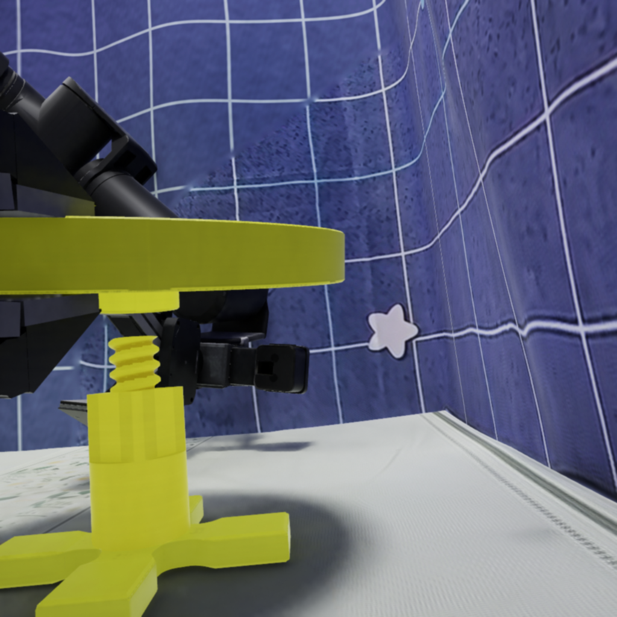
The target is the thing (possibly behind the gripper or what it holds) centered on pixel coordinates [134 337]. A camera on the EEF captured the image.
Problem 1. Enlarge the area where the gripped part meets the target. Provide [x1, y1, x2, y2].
[50, 200, 220, 370]
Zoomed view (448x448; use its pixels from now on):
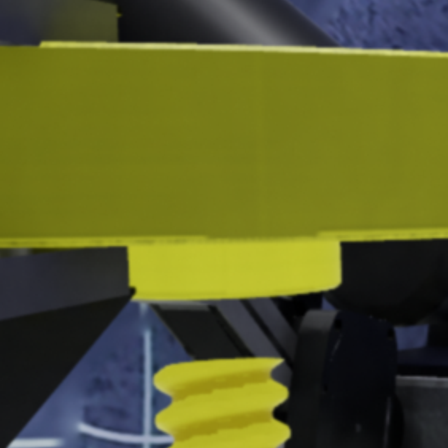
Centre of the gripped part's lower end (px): [219, 288]
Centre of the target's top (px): [221, 363]
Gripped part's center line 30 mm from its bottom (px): [213, 114]
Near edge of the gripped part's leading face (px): [219, 299]
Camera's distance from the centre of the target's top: 25.0 cm
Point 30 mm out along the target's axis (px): [213, 192]
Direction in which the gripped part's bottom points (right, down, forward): [0.00, 1.00, 0.09]
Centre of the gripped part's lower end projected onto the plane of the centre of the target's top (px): [222, 363]
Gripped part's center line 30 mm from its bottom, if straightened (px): [211, 119]

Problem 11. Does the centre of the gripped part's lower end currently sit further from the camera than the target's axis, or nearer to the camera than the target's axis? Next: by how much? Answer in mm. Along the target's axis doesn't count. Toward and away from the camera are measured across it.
Hard to tell from this view: probably between 12.0 mm nearer and 4.0 mm further. A closer look or another angle would help.

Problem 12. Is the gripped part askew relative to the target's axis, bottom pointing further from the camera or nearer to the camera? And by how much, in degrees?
Further, 12°

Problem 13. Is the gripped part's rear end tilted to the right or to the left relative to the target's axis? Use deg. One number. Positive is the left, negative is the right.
-1
